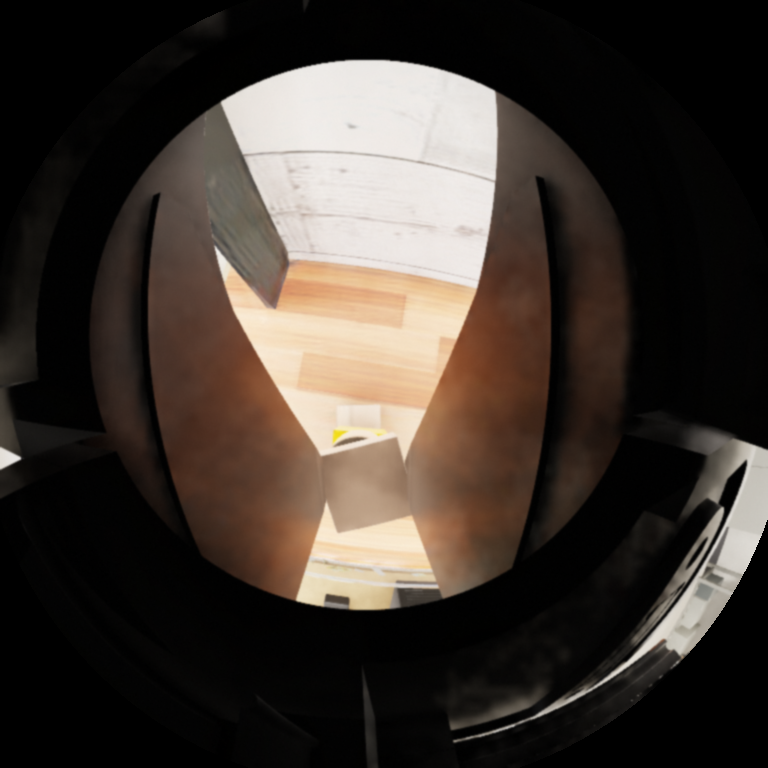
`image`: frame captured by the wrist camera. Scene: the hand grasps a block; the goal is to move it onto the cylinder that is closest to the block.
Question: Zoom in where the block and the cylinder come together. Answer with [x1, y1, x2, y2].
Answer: [270, 380, 430, 540]
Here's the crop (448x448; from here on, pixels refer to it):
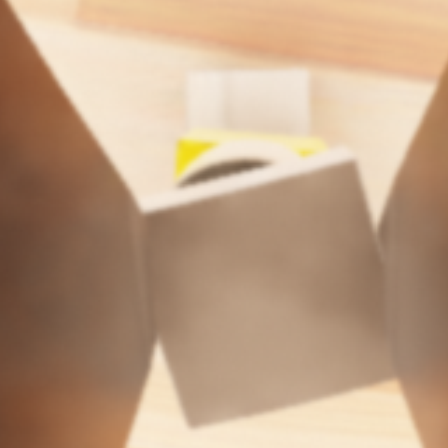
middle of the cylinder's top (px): (247, 260)
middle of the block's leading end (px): (269, 271)
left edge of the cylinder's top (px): (141, 258)
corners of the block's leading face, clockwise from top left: (137, 198), (346, 144), (397, 337), (197, 388)
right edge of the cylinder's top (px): (353, 259)
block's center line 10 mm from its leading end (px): (269, 292)
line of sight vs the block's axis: 15°
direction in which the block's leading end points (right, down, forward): [-0.06, 0.07, 1.00]
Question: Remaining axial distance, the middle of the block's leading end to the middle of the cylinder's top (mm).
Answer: Hard to tell from nearly end-on: probably 0 to 12 mm. A side view would settle it.
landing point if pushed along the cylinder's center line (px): (269, 263)
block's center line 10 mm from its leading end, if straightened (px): (269, 291)
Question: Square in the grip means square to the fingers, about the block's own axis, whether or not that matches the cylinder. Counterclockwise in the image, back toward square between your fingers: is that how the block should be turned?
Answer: No
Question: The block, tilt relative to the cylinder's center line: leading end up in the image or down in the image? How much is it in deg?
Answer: 0°
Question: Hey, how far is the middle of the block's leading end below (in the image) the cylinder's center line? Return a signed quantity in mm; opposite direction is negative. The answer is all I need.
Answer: 0.4
